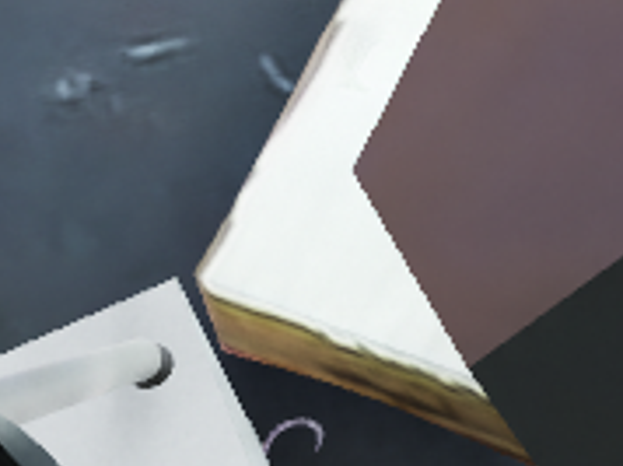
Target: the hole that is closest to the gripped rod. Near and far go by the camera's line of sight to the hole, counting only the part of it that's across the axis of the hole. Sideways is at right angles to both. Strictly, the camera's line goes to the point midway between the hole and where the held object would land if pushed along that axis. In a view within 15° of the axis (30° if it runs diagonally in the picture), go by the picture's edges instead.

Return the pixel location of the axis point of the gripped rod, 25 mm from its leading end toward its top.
(108,370)
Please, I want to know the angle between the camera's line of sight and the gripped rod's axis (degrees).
9.1
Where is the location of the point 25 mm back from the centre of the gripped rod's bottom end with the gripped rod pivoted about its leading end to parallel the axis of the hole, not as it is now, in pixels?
(82,251)
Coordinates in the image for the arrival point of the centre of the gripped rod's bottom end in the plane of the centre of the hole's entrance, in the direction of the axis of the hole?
(145,366)
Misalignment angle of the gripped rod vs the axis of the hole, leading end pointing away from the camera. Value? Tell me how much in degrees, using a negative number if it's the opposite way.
32.8
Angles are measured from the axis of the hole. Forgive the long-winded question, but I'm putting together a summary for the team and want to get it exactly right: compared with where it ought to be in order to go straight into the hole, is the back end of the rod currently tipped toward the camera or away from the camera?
Toward
